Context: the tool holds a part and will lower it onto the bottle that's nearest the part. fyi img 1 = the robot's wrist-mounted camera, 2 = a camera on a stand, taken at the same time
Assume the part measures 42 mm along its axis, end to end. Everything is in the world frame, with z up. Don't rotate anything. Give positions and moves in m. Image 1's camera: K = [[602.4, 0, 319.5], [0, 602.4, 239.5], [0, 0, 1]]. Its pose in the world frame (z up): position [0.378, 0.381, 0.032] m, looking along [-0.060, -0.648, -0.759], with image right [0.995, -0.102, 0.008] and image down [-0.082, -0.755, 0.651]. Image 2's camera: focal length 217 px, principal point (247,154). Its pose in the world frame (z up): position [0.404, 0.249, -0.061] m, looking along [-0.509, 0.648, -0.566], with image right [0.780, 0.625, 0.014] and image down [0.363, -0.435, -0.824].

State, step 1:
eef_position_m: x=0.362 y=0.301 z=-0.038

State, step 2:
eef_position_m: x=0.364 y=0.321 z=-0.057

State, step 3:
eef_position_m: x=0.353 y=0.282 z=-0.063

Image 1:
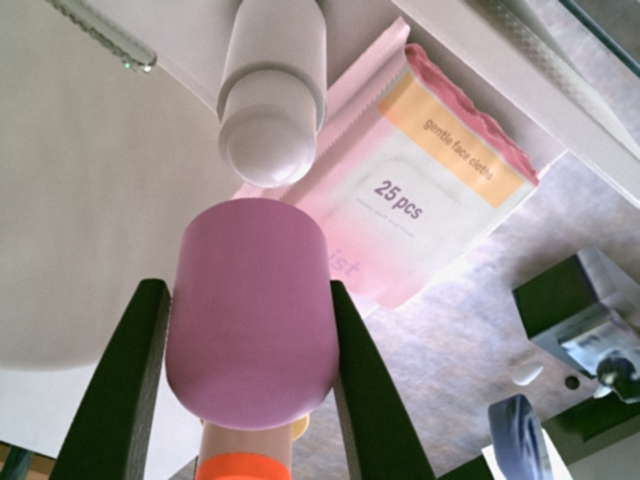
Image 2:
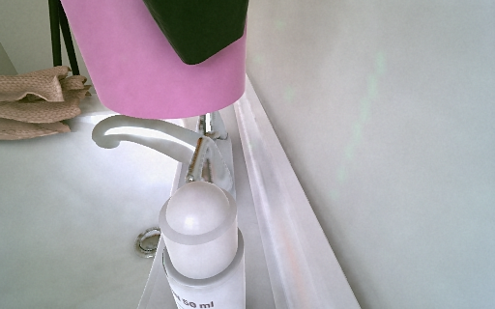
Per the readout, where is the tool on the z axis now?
-0.063

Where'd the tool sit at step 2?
x=0.364 y=0.321 z=-0.057

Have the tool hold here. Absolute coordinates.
x=0.353 y=0.282 z=-0.063
